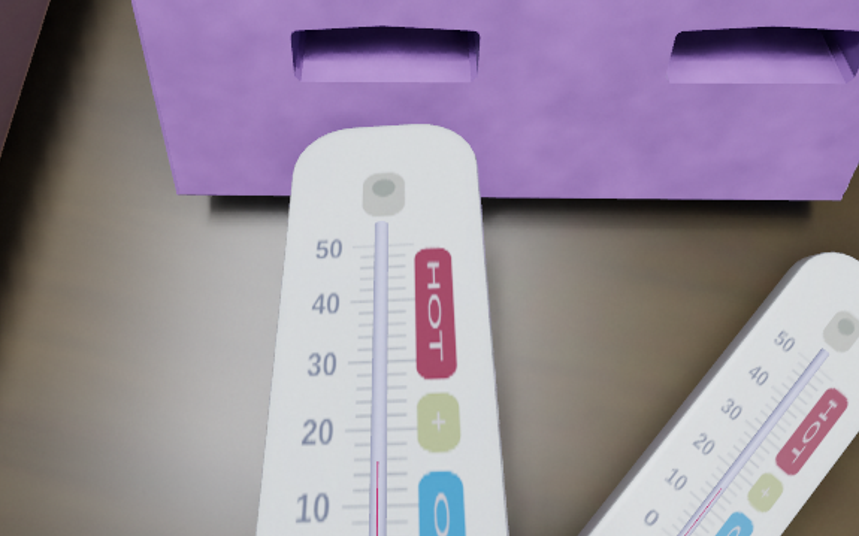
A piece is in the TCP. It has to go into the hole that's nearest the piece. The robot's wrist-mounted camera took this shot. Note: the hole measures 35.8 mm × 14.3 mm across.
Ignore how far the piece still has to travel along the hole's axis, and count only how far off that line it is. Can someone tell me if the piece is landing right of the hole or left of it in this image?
It's landing right of it.
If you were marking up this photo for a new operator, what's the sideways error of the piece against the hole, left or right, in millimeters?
Right, 1 mm
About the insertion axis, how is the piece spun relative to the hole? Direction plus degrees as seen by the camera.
CCW 5°
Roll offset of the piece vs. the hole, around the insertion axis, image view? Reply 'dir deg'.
ccw 5
